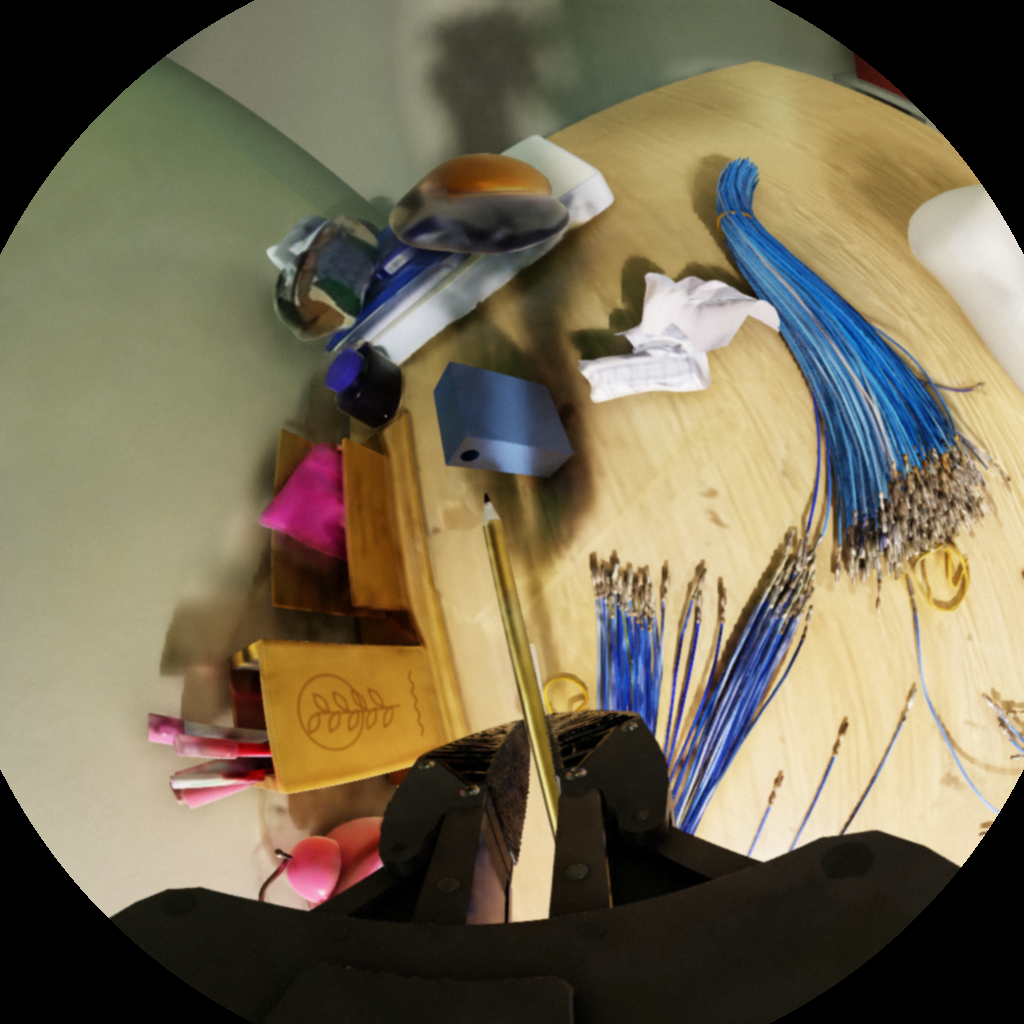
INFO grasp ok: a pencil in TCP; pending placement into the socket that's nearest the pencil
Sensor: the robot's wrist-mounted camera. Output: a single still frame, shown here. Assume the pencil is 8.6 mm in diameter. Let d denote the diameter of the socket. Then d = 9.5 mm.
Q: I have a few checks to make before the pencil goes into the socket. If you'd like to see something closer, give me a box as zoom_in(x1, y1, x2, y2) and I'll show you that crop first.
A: zoom_in(390, 400, 560, 570)
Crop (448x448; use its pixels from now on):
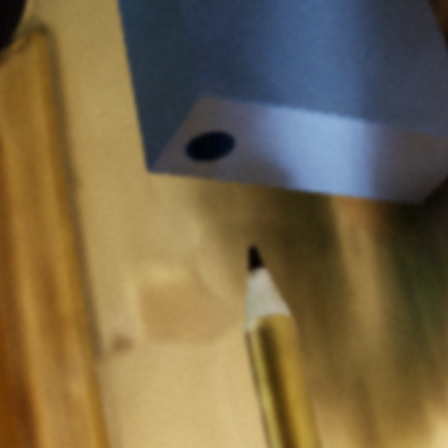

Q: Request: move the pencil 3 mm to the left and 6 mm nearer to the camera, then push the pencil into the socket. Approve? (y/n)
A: No. That move goes the wrong way. Tilt the pencil's back end 4° nearer to the camera, pivoting on its leading end. Move the pencil 3 mm to the left and 6 mm further from the camera. Then push it straight in.

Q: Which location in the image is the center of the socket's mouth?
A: [210, 146]

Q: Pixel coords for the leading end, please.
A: [251, 245]

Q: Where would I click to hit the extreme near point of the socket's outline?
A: [207, 132]

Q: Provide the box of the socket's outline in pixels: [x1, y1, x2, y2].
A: [185, 131, 235, 161]

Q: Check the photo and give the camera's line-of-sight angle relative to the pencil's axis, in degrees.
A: 65

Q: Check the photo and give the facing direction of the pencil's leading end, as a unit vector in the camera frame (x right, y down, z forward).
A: [-0.21, -0.91, 0.36]

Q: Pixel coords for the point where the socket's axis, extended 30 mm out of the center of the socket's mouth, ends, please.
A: [242, 287]

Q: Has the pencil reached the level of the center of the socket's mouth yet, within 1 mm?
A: no

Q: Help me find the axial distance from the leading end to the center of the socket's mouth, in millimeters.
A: 26

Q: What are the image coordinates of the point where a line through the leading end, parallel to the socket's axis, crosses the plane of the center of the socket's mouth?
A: [223, 124]

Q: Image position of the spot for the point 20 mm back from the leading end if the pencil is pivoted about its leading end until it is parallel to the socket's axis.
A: [277, 352]
